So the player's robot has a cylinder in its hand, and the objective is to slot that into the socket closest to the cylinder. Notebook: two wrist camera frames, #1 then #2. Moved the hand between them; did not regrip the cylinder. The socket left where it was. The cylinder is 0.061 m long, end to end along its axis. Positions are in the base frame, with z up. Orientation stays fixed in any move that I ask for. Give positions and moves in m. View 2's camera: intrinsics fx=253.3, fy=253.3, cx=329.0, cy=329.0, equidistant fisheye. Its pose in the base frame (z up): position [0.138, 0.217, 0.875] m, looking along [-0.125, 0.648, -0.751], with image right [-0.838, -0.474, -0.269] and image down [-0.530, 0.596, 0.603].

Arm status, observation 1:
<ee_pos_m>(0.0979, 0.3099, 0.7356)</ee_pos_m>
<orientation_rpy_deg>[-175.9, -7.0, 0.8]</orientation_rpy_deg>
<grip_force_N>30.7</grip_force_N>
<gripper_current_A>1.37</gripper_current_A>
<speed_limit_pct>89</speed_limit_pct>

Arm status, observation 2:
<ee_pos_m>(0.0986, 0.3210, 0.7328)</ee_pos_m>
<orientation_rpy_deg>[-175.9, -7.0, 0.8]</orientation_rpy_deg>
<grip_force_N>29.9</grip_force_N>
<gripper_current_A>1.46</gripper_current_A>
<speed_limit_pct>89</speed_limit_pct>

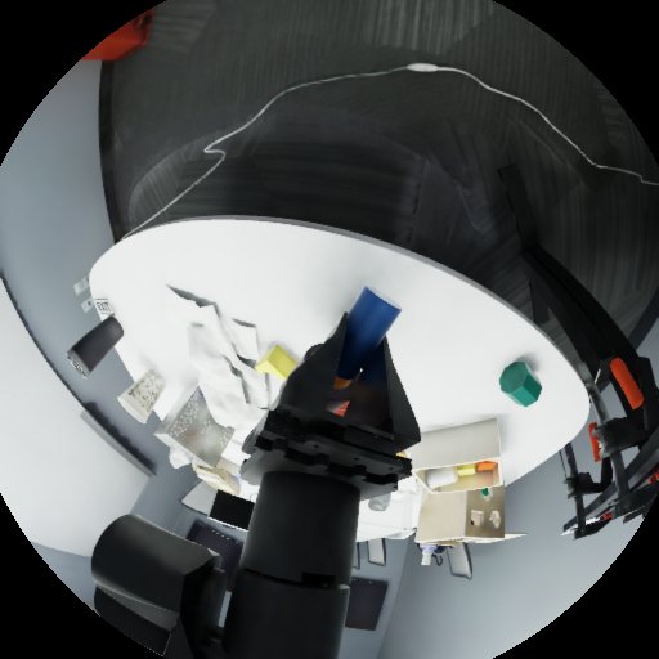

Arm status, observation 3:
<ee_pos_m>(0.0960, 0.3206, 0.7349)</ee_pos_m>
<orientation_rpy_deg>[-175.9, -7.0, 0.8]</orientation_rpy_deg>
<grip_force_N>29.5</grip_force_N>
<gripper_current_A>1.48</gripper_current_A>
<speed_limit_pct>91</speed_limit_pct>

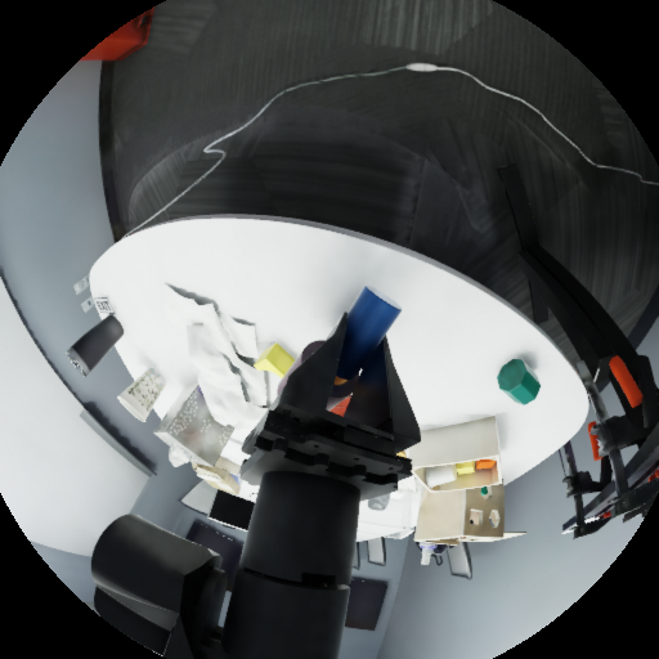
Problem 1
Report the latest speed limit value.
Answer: 91%
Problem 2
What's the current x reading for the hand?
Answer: 0.0960 m
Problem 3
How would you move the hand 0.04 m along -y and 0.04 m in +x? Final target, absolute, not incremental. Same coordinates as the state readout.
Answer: (0.1360, 0.2806, 0.7349)
